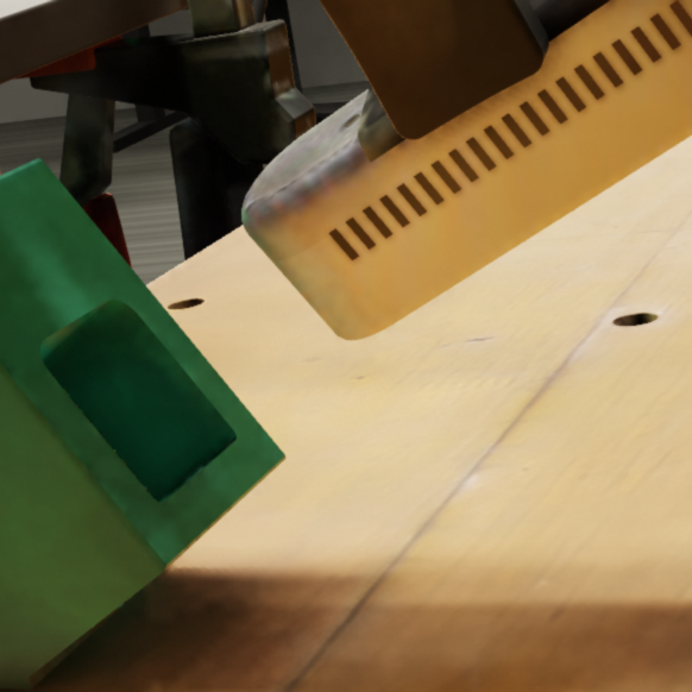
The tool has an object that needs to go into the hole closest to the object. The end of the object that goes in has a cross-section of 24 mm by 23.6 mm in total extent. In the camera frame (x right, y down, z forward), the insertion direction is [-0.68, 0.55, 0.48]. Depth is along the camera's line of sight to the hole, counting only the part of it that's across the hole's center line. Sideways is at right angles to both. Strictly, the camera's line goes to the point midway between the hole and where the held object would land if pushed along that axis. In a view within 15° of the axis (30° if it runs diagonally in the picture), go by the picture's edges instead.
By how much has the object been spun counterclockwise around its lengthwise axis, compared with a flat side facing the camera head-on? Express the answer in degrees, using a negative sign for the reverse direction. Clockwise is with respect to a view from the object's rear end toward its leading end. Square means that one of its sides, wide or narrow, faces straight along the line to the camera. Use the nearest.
19
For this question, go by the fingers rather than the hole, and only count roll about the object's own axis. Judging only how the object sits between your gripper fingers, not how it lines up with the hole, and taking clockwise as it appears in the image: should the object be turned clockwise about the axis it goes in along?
Yes
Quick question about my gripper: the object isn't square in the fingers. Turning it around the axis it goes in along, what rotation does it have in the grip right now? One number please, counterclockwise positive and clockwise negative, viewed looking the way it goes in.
6°
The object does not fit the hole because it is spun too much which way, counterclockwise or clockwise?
counterclockwise
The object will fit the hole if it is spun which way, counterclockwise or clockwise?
clockwise
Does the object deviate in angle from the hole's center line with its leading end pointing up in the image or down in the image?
Up
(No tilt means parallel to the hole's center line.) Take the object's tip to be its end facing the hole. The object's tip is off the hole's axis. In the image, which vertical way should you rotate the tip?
Down
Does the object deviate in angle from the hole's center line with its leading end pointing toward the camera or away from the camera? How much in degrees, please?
4° toward
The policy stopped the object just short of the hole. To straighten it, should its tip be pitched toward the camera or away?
Its tip should be pitched away from the camera.
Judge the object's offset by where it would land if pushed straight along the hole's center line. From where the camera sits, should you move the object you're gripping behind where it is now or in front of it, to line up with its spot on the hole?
In front
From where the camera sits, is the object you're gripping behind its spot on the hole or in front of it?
Behind
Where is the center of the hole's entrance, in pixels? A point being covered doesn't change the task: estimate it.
[139, 394]
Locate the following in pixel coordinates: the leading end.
[287, 267]
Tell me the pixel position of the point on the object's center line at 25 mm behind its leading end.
[427, 174]
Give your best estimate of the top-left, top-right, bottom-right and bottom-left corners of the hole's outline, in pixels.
[29, 348], [120, 292], [239, 437], [159, 505]
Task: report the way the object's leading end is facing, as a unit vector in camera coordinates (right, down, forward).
[-0.77, 0.49, 0.41]
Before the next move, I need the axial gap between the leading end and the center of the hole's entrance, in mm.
32.4
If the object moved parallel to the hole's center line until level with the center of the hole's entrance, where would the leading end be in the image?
[141, 393]
